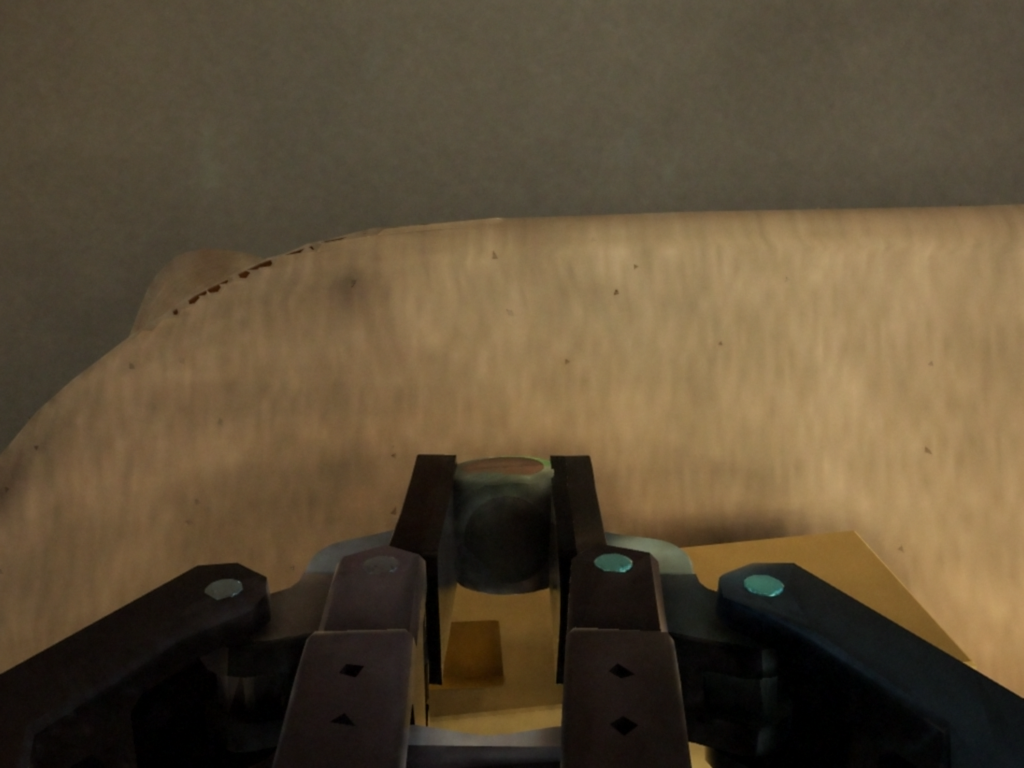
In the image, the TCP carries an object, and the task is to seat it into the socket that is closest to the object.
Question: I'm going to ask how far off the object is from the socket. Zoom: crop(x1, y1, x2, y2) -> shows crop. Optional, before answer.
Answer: crop(330, 228, 870, 768)
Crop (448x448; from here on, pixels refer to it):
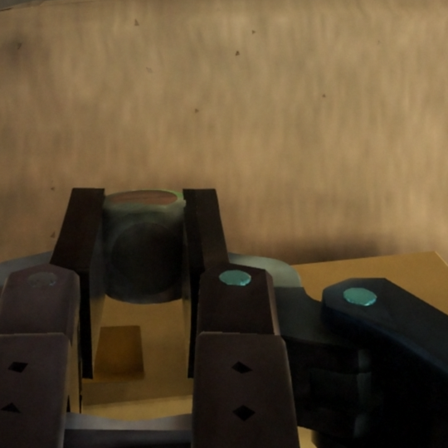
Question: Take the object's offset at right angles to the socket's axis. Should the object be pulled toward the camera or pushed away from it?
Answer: pushed
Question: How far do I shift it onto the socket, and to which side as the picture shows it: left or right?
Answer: 13.5 mm to the left
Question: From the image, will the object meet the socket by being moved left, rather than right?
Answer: Yes
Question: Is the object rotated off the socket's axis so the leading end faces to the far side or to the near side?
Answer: near side
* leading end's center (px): (149, 289)
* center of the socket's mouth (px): (89, 353)
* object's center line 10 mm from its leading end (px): (145, 241)
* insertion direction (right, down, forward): [0.09, 0.96, 0.26]
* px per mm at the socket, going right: 4.8
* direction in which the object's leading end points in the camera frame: [0.09, 0.98, 0.18]
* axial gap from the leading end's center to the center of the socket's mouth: 14.3 mm
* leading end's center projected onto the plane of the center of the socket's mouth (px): (155, 353)
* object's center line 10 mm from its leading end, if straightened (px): (144, 243)
